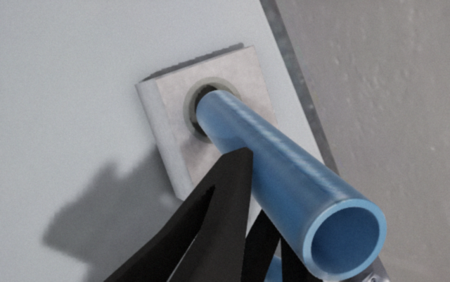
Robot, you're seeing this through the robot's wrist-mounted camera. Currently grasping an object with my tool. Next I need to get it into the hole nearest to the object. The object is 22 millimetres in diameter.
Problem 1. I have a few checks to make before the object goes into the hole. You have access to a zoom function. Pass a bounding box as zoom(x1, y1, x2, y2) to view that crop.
zoom(120, 20, 320, 220)
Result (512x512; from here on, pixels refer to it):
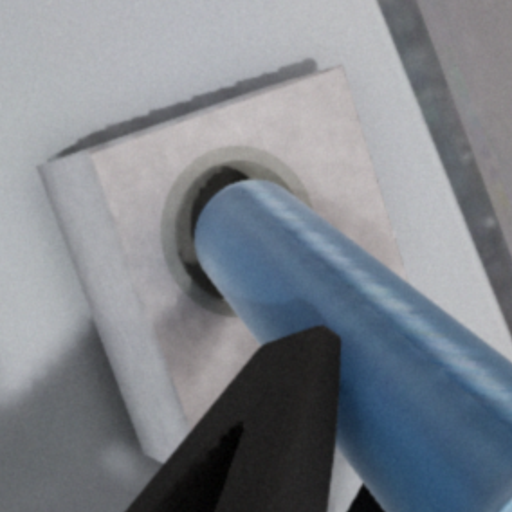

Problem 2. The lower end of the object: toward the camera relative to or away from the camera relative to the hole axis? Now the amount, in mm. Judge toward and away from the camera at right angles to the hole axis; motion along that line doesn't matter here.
0 mm

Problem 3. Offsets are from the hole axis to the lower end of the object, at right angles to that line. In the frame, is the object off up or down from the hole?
down

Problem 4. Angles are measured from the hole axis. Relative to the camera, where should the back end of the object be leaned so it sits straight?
Away from the camera

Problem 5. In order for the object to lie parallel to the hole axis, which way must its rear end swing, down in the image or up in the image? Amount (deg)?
15° up

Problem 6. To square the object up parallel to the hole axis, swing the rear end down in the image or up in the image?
Up
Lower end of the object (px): (251, 236)
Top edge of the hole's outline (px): (239, 160)
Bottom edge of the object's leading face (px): (248, 291)
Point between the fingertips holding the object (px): (370, 382)
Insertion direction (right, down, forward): [-0.45, -0.05, 0.89]
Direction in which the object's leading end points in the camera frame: [-0.27, -0.32, 0.91]
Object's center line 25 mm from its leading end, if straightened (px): (315, 235)
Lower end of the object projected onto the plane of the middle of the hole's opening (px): (239, 236)
